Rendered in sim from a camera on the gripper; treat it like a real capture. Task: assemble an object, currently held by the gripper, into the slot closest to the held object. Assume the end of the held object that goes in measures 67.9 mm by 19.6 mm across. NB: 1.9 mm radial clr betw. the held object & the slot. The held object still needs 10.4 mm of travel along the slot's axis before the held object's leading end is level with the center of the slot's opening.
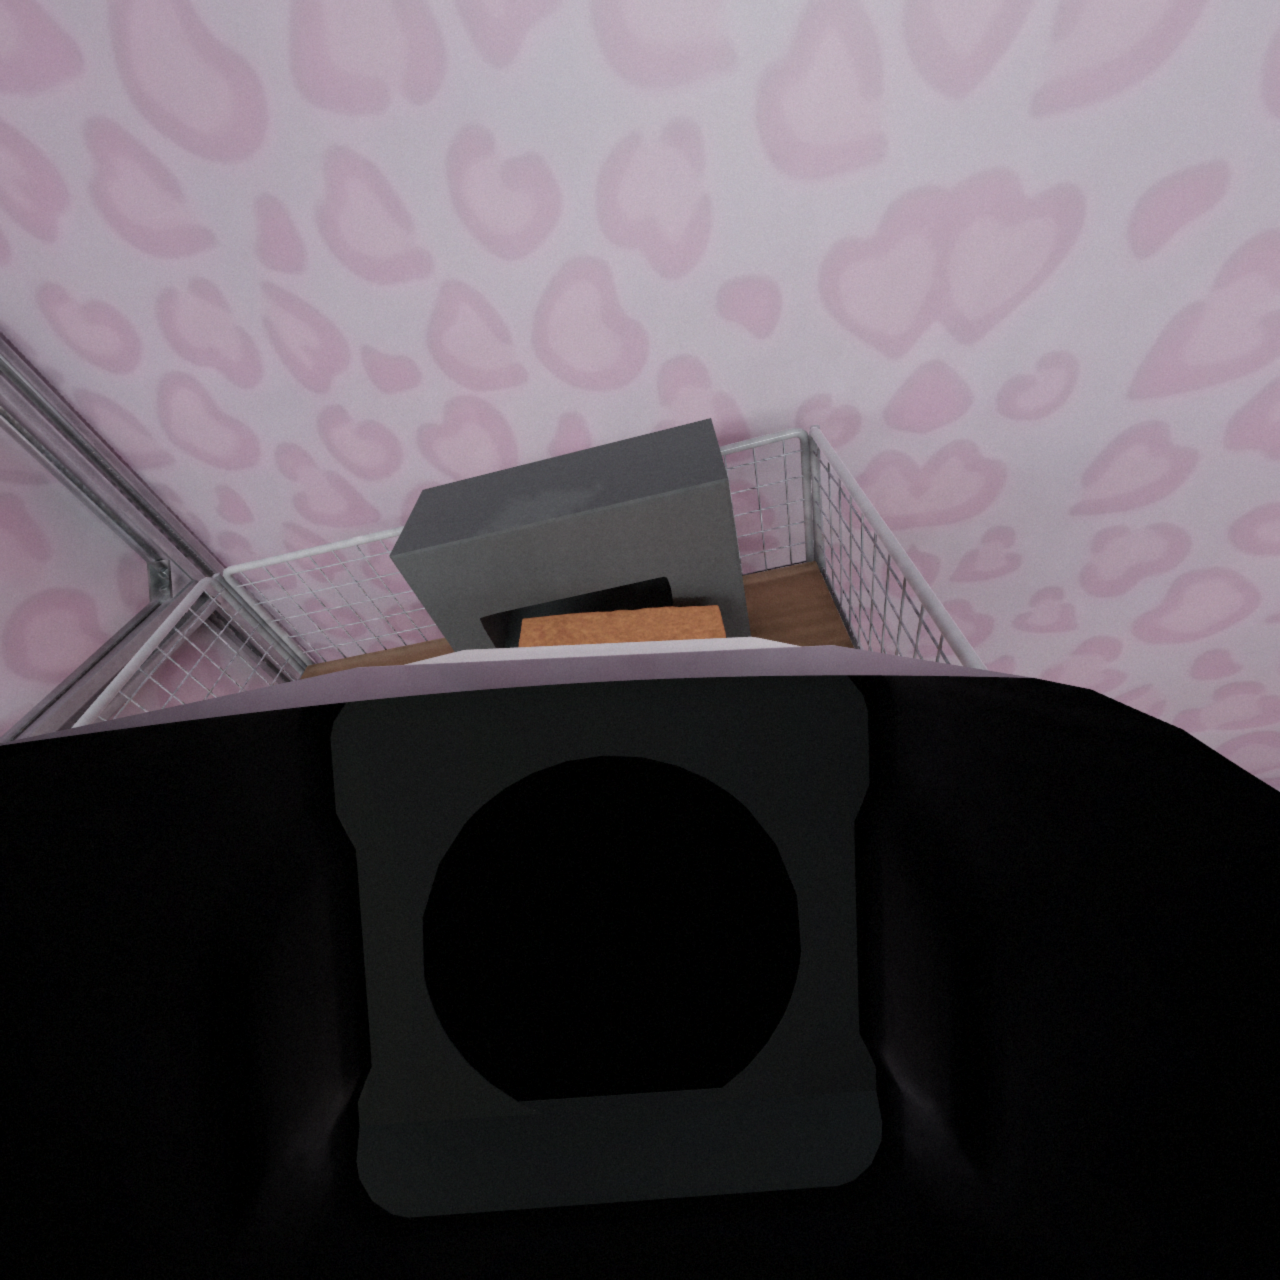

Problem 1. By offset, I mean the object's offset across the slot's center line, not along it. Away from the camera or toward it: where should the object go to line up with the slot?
Away from it

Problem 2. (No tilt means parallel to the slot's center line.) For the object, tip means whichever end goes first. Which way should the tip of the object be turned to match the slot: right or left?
Right

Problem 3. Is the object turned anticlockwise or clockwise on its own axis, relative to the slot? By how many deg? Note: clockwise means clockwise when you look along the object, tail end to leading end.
Clockwise, 12°

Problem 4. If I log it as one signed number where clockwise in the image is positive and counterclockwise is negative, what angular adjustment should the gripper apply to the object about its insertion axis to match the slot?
-12°

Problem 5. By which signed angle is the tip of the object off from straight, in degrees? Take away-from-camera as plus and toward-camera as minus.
-4°

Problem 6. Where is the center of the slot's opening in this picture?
(579, 620)

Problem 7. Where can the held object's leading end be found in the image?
(621, 624)

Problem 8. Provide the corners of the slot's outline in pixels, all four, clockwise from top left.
(476, 615), (667, 576), (679, 623), (502, 658)

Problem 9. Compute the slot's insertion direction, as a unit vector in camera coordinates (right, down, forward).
[-0.03, -0.70, 0.72]

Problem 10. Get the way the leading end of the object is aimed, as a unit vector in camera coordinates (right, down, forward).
[-0.05, -0.75, 0.66]

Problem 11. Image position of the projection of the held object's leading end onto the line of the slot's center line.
(578, 639)

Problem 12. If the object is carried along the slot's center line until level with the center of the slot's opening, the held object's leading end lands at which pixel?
(621, 605)
